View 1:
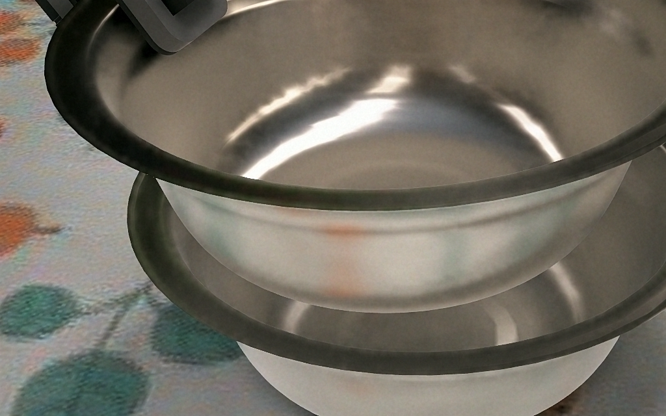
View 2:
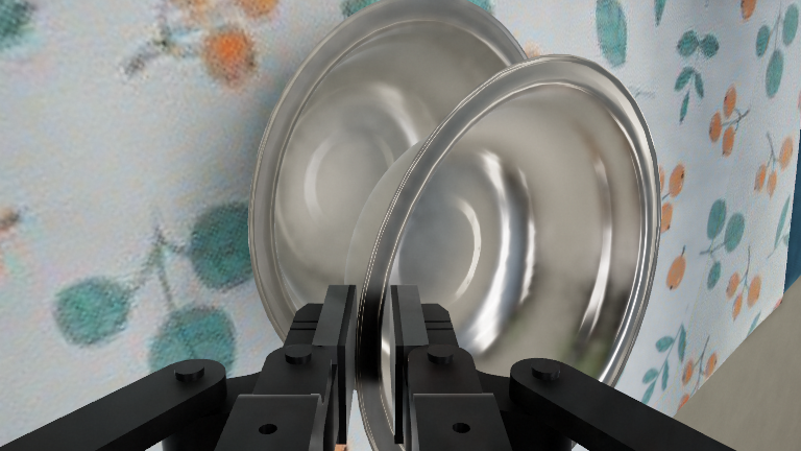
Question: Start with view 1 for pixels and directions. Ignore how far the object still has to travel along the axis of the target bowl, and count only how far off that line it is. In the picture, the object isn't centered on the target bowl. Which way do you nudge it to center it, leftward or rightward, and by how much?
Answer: Rightward, 7.0 mm

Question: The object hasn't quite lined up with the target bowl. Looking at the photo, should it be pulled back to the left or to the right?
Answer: It should be pulled back to the right.

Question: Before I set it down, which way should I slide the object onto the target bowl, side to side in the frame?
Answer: Right

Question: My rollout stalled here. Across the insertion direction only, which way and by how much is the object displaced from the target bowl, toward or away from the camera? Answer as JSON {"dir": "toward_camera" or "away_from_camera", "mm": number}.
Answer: {"dir": "toward_camera", "mm": 16.7}
